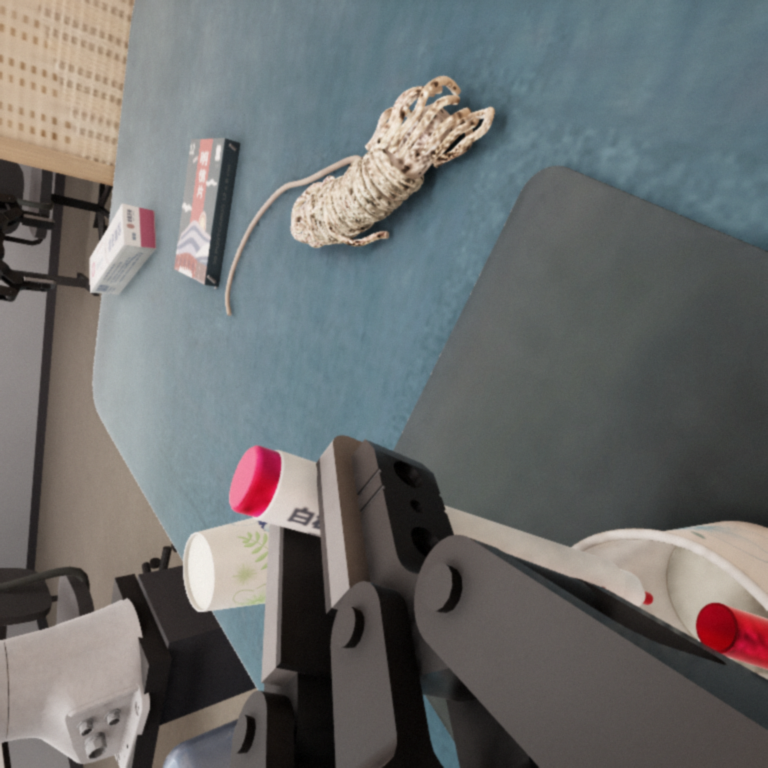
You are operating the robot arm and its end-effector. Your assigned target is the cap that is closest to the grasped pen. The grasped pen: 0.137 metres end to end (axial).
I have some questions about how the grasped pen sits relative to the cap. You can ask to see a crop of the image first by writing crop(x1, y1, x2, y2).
crop(478, 450, 768, 740)
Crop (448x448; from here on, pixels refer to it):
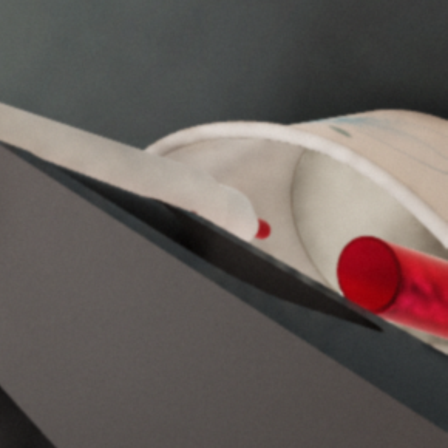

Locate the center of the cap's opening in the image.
(367, 274)

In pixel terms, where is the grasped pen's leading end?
(264, 230)

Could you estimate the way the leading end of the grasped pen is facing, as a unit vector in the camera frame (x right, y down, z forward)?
[0.80, 0.36, 0.47]

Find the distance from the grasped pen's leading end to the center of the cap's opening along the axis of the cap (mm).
29.4

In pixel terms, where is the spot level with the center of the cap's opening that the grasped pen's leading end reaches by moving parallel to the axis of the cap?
(376, 266)

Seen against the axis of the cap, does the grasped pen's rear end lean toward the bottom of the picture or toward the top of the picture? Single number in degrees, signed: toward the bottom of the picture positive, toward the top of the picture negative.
1

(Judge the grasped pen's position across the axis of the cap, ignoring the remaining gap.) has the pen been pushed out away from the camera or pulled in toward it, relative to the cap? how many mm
pulled in toward the camera, 1.7 mm

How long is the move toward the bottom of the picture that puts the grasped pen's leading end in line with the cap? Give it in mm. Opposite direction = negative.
1.9

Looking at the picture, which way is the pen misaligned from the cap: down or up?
Up

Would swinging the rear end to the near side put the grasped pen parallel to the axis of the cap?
No

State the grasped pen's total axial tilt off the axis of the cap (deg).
15
